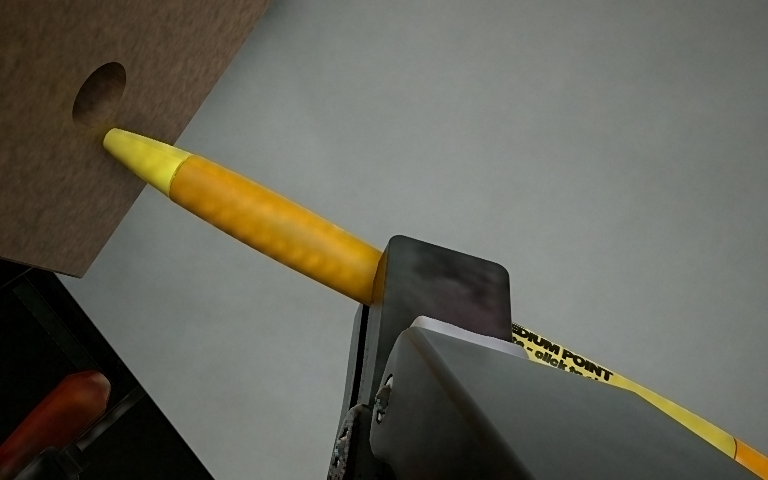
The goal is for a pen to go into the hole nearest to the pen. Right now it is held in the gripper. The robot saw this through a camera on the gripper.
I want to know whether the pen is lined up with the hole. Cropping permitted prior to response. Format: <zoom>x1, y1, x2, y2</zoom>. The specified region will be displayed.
<zoom>10, 0, 270, 260</zoom>
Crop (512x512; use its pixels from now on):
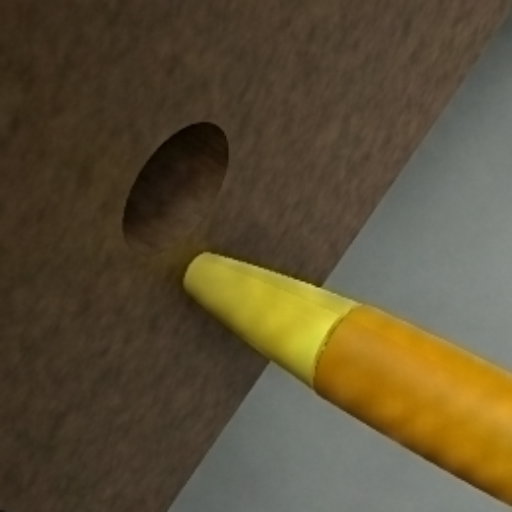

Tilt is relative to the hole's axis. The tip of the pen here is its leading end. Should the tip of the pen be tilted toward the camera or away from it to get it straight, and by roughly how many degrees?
Away from the camera, 2°

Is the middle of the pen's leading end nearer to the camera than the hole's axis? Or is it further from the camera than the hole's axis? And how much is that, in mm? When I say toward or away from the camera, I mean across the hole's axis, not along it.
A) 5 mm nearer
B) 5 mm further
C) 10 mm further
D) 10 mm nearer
C

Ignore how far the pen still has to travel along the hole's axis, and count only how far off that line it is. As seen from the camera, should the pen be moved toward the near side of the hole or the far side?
near

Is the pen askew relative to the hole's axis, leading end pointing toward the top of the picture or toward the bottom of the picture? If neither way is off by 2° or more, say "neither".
down

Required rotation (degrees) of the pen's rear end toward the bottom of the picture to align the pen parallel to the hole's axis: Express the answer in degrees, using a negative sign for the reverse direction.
4
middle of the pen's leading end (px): (196, 271)
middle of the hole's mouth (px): (177, 189)
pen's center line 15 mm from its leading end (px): (336, 346)
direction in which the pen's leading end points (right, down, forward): [-0.88, -0.47, 0.09]
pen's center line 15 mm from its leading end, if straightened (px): (328, 356)
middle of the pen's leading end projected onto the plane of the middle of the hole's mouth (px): (192, 269)
